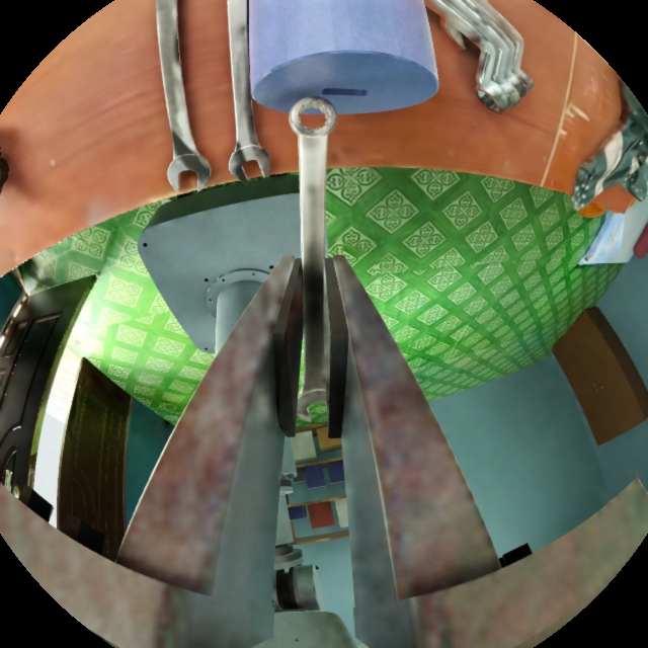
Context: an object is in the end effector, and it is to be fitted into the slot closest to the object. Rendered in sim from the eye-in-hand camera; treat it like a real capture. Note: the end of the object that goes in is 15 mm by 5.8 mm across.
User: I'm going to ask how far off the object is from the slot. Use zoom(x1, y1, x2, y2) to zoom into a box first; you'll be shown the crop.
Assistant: zoom(190, 20, 440, 270)
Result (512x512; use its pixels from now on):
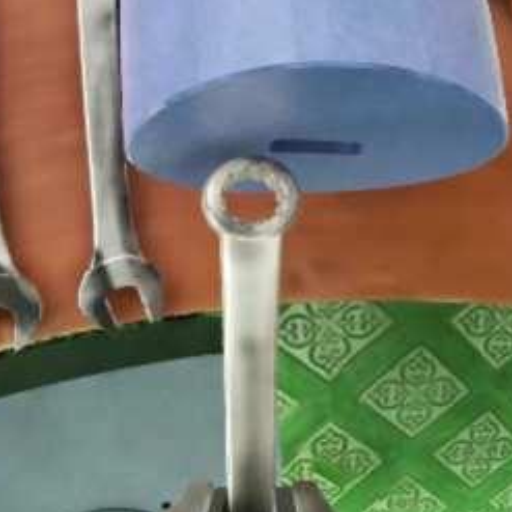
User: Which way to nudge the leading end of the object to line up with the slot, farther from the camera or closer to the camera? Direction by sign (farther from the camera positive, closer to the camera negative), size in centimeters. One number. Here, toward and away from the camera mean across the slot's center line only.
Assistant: 0.4
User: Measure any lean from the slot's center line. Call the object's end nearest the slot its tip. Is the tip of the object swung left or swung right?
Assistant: It's swung right.
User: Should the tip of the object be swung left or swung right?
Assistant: It should be swung left.
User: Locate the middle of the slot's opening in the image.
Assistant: [317, 147]
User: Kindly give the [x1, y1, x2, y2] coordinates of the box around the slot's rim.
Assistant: [265, 139, 370, 155]
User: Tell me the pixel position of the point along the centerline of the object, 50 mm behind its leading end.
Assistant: [252, 456]
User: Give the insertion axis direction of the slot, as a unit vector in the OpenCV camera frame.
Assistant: [-0.06, -0.87, -0.48]
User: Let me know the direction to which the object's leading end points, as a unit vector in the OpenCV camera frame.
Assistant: [0.00, -0.88, -0.47]
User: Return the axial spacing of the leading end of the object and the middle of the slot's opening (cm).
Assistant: 0.3 cm
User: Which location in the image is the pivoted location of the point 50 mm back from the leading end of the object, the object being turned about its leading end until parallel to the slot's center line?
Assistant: [272, 454]
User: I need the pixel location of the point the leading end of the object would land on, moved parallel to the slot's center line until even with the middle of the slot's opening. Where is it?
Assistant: [250, 142]
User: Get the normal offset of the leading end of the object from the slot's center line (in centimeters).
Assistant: 1.1 cm
